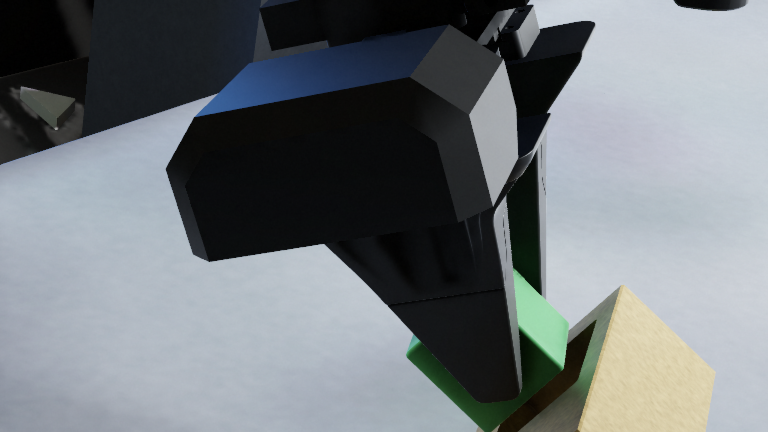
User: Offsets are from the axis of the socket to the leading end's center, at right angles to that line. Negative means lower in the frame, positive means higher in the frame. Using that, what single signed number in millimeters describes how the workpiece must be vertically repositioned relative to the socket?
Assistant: +1.0 mm

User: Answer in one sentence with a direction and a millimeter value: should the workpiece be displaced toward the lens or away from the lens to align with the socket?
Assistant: It should be displaced 2.5 mm toward the lens.

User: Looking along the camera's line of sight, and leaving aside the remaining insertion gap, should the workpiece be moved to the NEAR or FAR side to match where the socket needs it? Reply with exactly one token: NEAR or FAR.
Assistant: NEAR

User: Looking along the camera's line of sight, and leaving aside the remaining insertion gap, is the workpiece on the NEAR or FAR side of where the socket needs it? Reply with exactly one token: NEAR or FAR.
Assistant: FAR
